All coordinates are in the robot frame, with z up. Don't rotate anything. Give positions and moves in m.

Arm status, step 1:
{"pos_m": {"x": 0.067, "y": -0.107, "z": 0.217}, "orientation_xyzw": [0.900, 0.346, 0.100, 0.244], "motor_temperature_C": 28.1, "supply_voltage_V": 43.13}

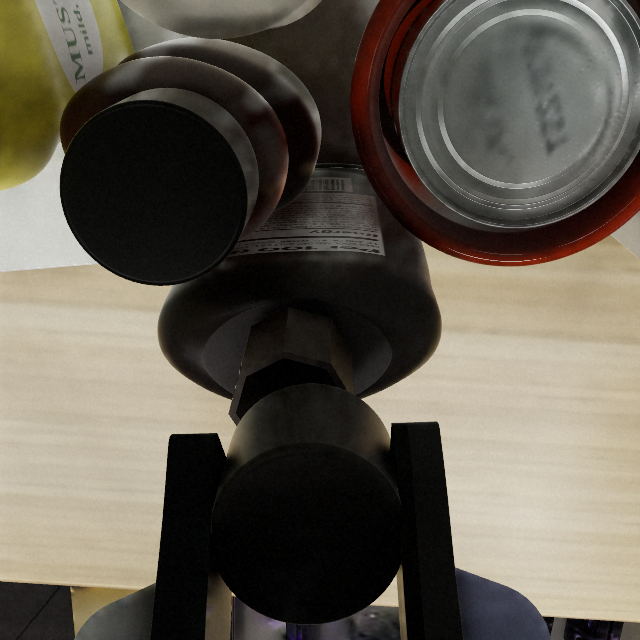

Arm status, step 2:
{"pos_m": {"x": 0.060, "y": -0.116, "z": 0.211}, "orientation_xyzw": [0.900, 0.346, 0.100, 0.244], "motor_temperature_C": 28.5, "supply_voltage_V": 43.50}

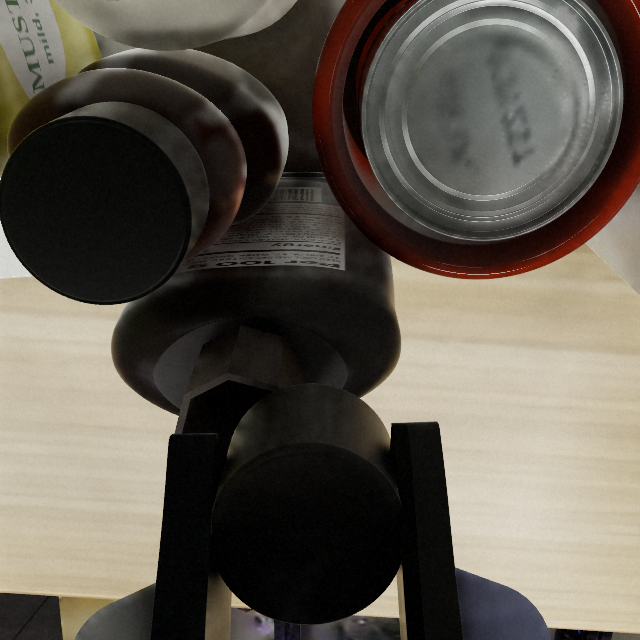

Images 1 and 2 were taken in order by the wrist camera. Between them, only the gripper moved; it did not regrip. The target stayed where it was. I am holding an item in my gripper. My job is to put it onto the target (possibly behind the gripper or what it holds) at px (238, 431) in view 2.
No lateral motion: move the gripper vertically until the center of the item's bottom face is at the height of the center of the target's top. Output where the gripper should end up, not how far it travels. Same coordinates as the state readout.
{"x": 0.060, "y": -0.116, "z": 0.200}
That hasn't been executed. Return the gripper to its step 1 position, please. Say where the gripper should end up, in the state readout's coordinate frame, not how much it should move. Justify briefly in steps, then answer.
Now at {"x": 0.060, "y": -0.116, "z": 0.211}
Move by {"x": 0.007, "y": 0.009, "z": 0.006}
x: 0.060 + 0.007 = 0.067
y: -0.116 + 0.009 = -0.107
z: 0.211 + 0.006 = 0.217
Answer: {"x": 0.067, "y": -0.107, "z": 0.217}
